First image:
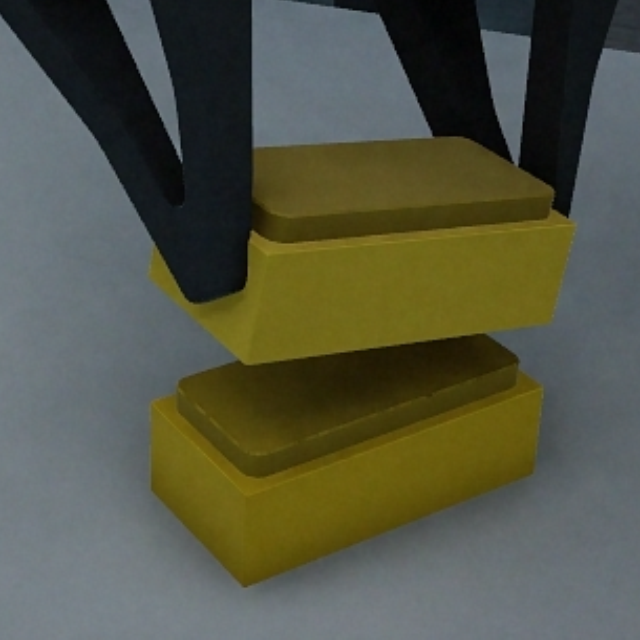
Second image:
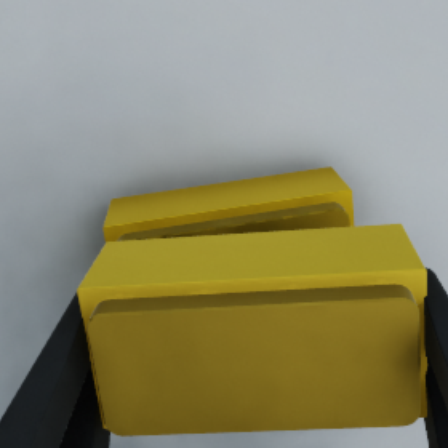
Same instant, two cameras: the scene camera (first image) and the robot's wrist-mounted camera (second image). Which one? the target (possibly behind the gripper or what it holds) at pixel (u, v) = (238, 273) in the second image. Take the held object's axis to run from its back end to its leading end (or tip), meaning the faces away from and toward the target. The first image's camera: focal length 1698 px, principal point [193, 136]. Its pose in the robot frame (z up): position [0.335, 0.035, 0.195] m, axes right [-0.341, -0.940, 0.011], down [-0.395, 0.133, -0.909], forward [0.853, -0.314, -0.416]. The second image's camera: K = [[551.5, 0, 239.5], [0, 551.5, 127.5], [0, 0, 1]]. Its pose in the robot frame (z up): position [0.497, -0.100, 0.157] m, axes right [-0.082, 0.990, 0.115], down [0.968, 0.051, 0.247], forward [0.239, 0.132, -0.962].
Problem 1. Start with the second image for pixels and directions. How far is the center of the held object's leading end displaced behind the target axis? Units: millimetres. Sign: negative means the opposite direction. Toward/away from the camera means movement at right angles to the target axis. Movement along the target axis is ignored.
-2
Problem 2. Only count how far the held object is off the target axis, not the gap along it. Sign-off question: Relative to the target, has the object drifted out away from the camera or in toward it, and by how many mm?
In toward the camera, 2 mm
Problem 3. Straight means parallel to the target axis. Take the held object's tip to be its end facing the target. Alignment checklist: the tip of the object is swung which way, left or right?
right
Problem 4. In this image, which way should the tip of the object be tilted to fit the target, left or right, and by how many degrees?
Left, 10 degrees
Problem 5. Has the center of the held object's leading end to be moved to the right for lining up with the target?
No
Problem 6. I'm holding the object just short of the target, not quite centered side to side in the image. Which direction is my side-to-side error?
Rightward.
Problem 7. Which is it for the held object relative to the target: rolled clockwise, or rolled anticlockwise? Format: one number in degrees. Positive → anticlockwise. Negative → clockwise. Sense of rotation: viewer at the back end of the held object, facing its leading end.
-1
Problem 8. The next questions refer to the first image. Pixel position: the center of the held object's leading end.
[352, 301]
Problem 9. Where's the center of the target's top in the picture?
[350, 370]
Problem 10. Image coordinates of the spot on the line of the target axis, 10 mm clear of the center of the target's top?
[353, 321]
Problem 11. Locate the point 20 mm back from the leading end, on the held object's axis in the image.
[375, 193]
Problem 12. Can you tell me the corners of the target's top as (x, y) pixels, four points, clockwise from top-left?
[167, 380], [434, 295], [529, 361], [251, 459]
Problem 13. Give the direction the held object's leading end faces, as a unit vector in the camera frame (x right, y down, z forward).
[-0.16, 0.93, 0.34]
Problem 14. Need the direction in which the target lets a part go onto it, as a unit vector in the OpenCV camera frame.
[-0.01, 0.91, 0.42]
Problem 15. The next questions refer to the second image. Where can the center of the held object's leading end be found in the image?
[257, 297]
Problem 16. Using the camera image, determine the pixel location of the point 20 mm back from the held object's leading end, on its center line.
[254, 357]
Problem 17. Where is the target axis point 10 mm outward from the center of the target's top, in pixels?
[243, 295]
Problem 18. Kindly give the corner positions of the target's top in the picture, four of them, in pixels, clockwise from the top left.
[110, 242], [350, 206], [356, 302], [129, 340]
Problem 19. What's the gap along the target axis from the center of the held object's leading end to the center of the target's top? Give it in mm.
16 mm
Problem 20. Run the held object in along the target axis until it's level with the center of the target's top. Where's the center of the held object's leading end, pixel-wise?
[247, 262]
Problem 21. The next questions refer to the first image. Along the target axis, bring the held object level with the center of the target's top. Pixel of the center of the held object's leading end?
[347, 382]
